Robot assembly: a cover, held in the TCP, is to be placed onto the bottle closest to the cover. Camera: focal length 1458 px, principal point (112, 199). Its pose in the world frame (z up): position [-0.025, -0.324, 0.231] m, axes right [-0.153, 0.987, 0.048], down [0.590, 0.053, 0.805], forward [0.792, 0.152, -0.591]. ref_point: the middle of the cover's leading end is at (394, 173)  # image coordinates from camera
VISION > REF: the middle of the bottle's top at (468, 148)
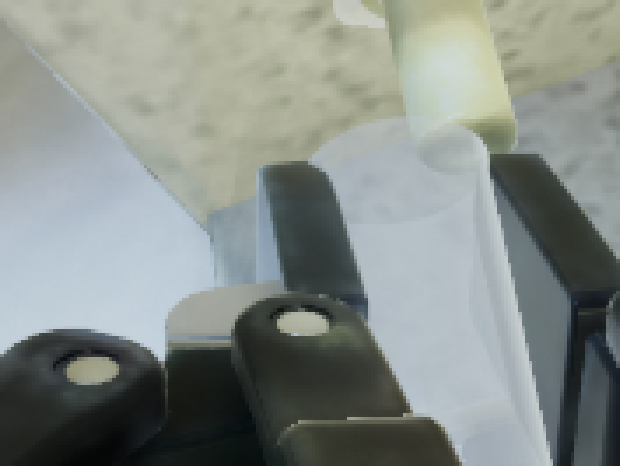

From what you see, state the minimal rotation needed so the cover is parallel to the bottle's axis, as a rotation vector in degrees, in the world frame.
[-1, -1, 0]
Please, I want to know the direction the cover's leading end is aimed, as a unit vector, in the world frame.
[-0.02, 0.01, -1.00]
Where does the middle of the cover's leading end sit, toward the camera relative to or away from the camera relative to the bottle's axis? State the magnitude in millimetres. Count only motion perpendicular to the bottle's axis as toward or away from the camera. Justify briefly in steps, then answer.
Leading end at (394, 173), bottle at (468, 148)
Gap along the axis ≈ 4.4 mm
Pushed straight on, it lands at (388, 143)
Its miss has a component of 22.4 px toward the camera
Scale that way ≈ 5.09 px/mm
Offset = 22.4 / 5.09 = 4.4 mm
Answer: Toward, 4.4 mm
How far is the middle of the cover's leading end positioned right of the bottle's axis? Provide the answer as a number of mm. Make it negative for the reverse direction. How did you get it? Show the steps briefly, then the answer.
Leading end at (394, 173), bottle at (468, 148)
Gap along the axis ≈ 4.4 mm
Pushed straight on, it lands at (388, 143)
Its miss has a component of 76.9 px left
Scale that way ≈ 8.74 px/mm
Offset = 76.9 / 8.74 = 8.8 mm
Answer: -8.8
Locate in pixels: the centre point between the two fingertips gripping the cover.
(394, 236)
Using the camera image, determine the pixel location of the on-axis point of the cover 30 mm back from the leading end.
(436, 407)
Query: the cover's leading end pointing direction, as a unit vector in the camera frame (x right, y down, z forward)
[-0.03, -0.82, 0.58]
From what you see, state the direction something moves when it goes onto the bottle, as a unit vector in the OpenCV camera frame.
[-0.05, -0.81, 0.59]
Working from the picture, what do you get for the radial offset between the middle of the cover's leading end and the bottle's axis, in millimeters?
9.8 mm
